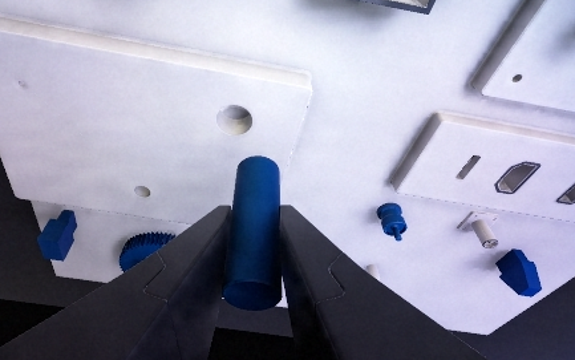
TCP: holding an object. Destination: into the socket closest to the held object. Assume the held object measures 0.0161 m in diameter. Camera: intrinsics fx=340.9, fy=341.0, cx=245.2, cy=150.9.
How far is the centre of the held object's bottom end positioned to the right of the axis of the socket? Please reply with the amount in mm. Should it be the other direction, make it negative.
12
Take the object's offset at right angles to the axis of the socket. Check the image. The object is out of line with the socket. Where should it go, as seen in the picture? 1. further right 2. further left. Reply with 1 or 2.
2
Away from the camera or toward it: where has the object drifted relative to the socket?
Toward it
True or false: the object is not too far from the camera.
True
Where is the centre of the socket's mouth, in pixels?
(234, 120)
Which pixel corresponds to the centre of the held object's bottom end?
(258, 171)
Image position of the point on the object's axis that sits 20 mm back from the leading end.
(256, 212)
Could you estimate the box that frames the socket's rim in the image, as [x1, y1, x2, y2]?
[216, 105, 252, 135]
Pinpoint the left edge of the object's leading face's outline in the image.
(236, 169)
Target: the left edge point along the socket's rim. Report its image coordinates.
(216, 119)
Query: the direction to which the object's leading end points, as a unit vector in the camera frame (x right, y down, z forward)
[0.06, -0.63, 0.77]
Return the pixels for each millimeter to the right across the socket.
2.1
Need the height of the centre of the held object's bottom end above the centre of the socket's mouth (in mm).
37
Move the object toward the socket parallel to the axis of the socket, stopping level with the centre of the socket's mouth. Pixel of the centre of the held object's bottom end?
(260, 117)
